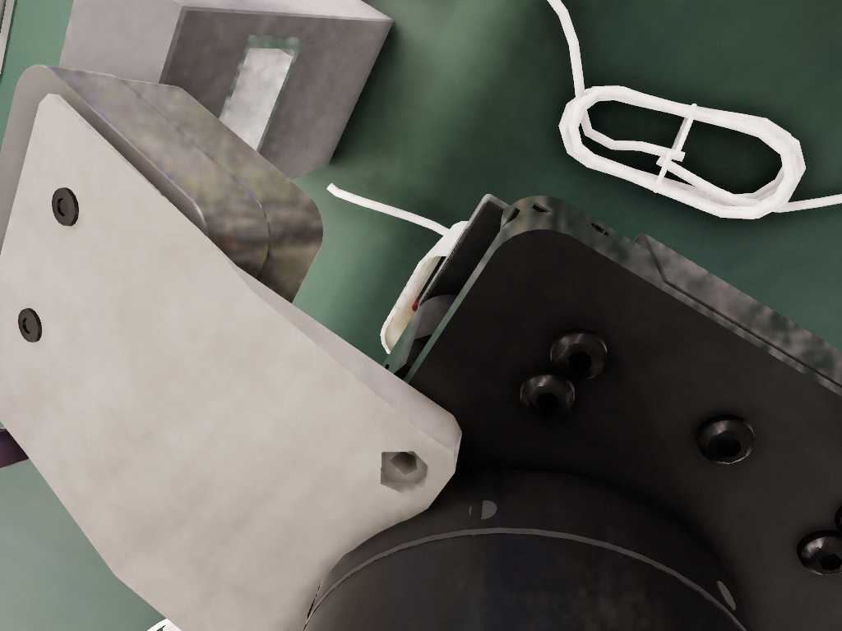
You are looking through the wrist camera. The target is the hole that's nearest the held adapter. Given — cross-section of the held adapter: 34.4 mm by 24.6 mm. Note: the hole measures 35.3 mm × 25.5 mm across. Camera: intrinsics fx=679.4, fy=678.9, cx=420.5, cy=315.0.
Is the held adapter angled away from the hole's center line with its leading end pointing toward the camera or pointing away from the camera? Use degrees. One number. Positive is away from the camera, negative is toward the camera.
-1

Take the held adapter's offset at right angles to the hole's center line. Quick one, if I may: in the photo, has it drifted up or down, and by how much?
Down, 13 mm

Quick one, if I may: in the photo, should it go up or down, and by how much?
Up, 13 mm

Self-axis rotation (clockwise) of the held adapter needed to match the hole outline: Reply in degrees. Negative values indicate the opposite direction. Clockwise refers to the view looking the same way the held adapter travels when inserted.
7

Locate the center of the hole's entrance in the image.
(250, 112)

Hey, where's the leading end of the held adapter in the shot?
(415, 275)

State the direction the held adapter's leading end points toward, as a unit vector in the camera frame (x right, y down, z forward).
[-0.85, -0.53, 0.02]

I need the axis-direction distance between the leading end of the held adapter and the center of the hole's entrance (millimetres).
58 mm

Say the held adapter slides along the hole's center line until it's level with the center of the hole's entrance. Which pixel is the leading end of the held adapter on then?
(223, 156)

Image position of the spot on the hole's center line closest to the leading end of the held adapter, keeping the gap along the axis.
(443, 231)

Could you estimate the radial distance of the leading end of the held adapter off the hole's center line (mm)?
13 mm
